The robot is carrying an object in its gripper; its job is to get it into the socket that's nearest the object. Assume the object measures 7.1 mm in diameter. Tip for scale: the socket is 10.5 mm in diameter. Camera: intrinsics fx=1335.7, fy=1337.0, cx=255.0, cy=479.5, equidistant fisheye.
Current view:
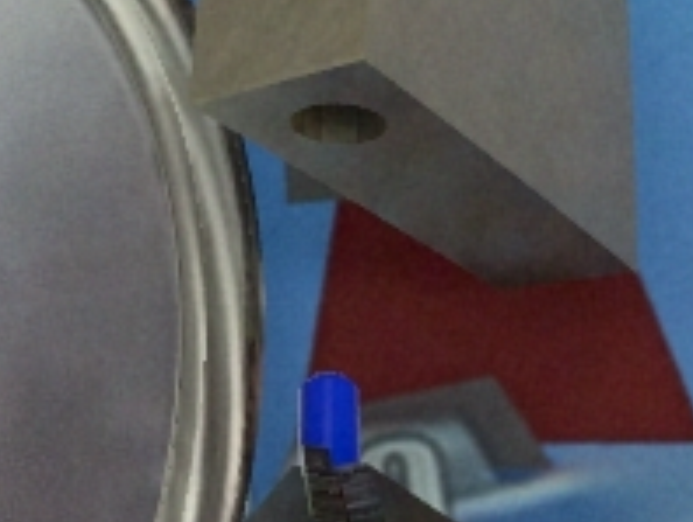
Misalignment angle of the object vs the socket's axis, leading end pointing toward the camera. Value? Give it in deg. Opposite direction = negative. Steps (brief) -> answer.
If it were straight, the object would be seen about 76° from end-on
It's seen about 67° from end-on
Its back end leans 76 - 67 = 9° toward the camera, so its leading end points away from the camera
Answer: -9
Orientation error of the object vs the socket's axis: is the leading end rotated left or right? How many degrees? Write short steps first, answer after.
Leading end at (328, 379)
10 mm back along its center line: (329, 470)
If it were straight, that would be at (323, 474)
The difference has a component of 6.0 px right
At about 9.89 px/mm, that's 6.0 / 9.89 = 0.6 mm
Its back end leans asin(0.6 / 10) = 3° that way, so its leading end points left
Answer: left, 3°
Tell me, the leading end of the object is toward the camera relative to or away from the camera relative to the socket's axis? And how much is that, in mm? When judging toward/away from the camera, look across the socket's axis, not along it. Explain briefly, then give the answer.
Leading end at (328, 379), socket at (338, 124)
Gap along the axis ≈ 27.7 mm
Pushed straight in, it lands at (339, 132)
Its miss has a component of 8.3 px away from the camera
Scale that way ≈ 3.79 px/mm
Offset = 8.3 / 3.79 = 2.2 mm
Answer: away, 2.2 mm
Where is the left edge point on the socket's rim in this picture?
(288, 122)
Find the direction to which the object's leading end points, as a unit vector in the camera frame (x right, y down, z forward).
[0.01, -0.94, 0.33]
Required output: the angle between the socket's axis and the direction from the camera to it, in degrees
65°
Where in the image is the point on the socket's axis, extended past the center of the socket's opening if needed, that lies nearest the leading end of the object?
(326, 374)
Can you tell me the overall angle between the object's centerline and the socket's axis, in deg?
10°
